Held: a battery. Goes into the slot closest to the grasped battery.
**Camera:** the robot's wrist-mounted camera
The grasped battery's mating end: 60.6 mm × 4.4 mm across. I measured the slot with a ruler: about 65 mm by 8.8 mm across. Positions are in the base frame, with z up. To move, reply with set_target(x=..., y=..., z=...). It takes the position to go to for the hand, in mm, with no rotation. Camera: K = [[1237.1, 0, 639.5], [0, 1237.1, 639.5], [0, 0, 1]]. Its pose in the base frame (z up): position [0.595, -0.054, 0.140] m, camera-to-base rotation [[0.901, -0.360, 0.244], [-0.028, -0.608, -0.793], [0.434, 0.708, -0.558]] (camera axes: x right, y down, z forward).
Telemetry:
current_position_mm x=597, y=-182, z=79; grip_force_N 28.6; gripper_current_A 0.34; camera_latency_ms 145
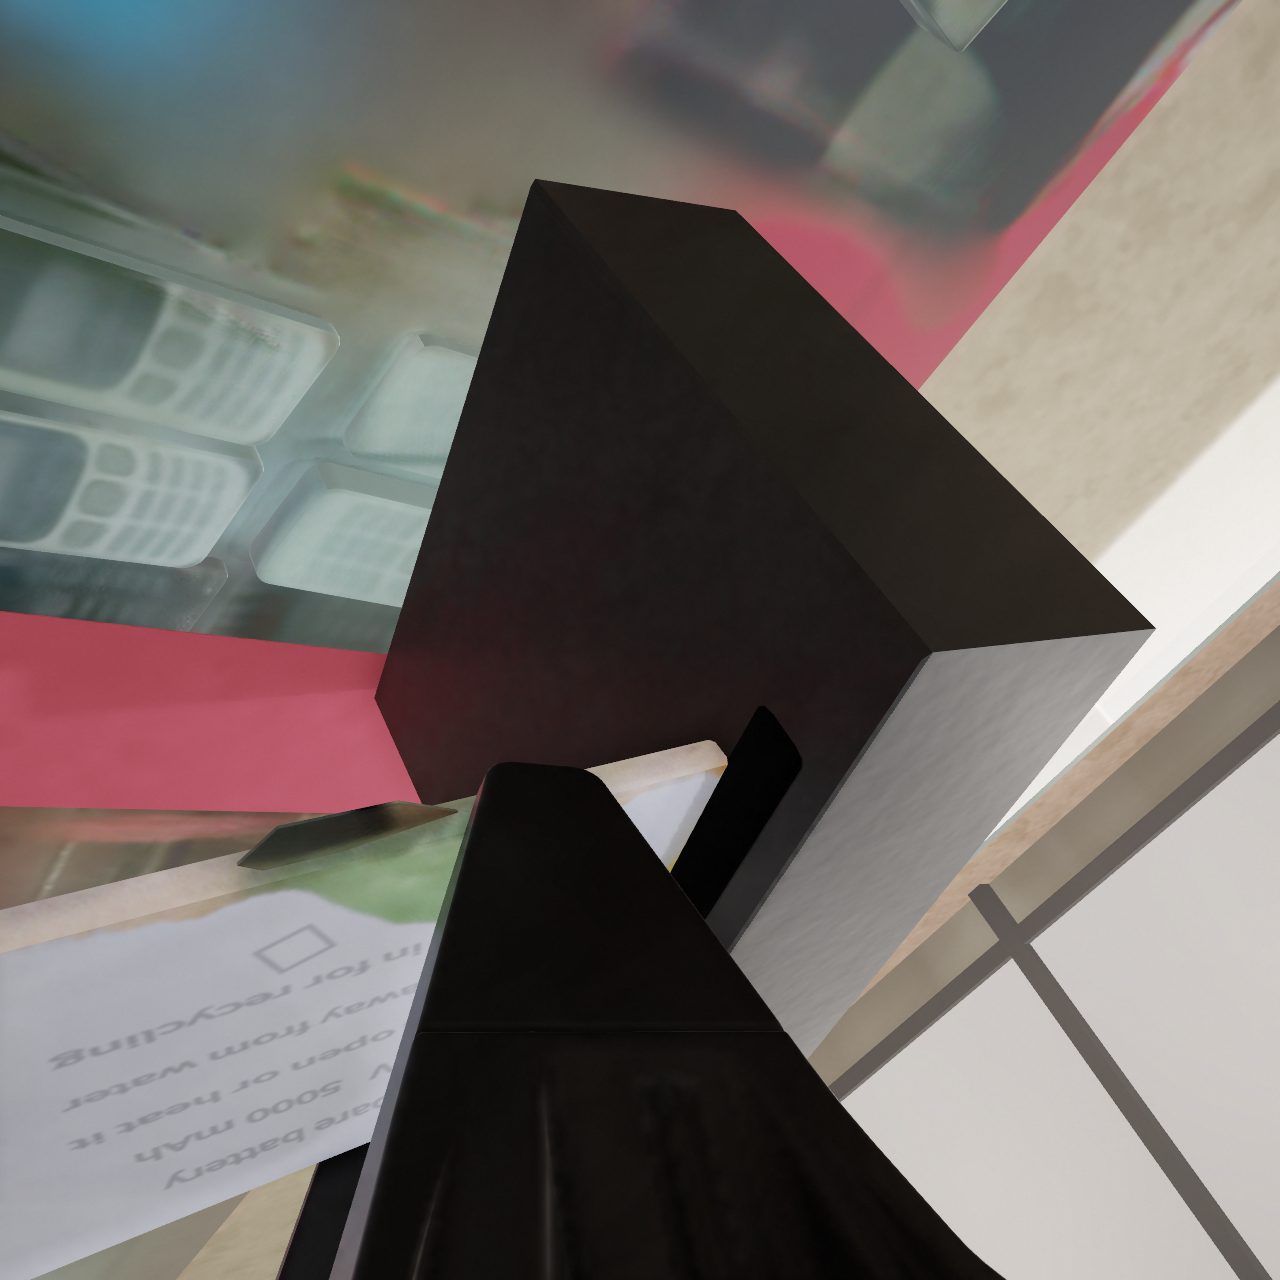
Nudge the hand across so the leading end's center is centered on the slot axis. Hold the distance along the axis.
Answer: set_target(x=599, y=-178, z=82)
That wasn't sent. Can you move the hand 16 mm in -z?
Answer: set_target(x=597, y=-182, z=63)
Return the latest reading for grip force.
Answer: 28.6 N
